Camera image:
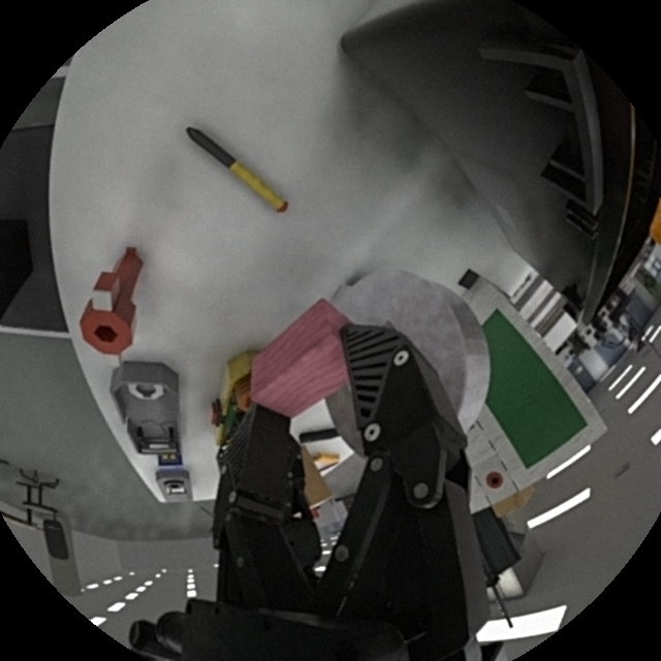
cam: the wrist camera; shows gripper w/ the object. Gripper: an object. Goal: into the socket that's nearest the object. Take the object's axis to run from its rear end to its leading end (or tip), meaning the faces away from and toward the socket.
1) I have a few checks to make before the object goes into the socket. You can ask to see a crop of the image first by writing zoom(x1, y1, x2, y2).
zoom(220, 250, 440, 470)
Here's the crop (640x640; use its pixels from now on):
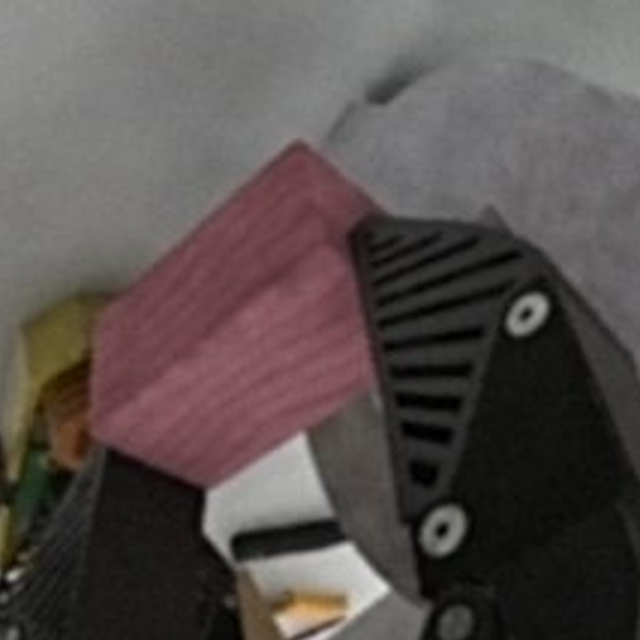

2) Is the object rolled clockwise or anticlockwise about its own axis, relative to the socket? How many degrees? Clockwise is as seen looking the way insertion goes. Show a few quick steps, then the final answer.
Across its leading end, its midline runs from (207, 433) to (425, 276)
Matched to the socket, that would run from (207, 433) to (425, 276)
So it's rolled about 0°
Final answer: 0°

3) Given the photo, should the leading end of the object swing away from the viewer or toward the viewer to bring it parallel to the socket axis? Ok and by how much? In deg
Toward, 10°

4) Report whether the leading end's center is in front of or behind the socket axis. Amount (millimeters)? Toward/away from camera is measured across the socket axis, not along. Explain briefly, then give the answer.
Leading end at (307, 362), socket at (450, 347)
Gap along the axis ≈ 40.9 mm
Pushed straight in, it lands at (446, 357)
Its miss has a component of 4.0 px away from the viewer
Scale that way ≈ 2.82 px/mm
Offset = 4.0 / 2.82 = 1.4 mm
Final answer: Behind, 1.4 mm

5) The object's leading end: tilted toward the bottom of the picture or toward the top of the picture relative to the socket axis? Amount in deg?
Down, 25°

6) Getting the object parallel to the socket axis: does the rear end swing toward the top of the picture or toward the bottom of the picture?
Down

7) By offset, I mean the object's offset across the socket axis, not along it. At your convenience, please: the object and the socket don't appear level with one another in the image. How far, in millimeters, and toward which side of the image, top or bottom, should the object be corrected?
Toward the top, 2.6 mm

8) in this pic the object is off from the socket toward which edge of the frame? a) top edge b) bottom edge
b

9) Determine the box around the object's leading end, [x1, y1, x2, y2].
[202, 223, 449, 495]

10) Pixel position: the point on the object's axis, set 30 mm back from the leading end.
(202, 297)

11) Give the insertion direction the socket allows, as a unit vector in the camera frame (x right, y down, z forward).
[0.82, 0.07, 0.56]
